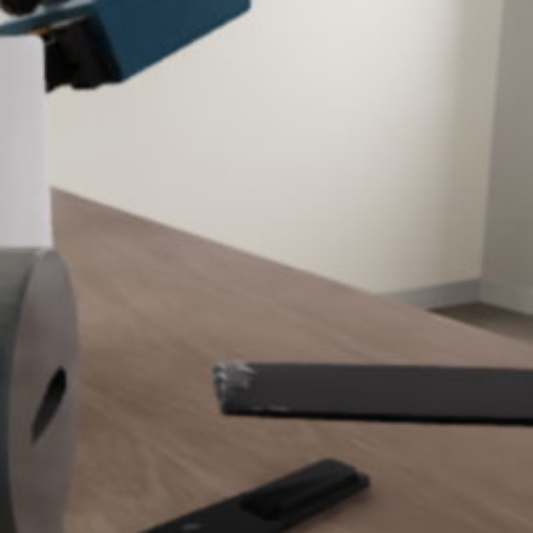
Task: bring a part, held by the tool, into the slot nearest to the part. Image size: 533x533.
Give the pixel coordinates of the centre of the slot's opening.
(50, 401)

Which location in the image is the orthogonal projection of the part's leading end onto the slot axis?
(205, 415)

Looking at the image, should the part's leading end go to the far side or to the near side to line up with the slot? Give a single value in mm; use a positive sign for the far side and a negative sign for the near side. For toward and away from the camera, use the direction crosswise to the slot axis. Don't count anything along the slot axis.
-6

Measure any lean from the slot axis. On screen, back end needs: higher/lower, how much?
Lower, 3°

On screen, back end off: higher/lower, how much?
Higher, 3°

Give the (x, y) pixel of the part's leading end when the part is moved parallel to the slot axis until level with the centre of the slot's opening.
(61, 374)

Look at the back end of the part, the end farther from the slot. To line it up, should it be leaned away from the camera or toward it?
Away

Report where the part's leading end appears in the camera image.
(209, 385)

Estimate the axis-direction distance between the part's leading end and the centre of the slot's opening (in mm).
17 mm
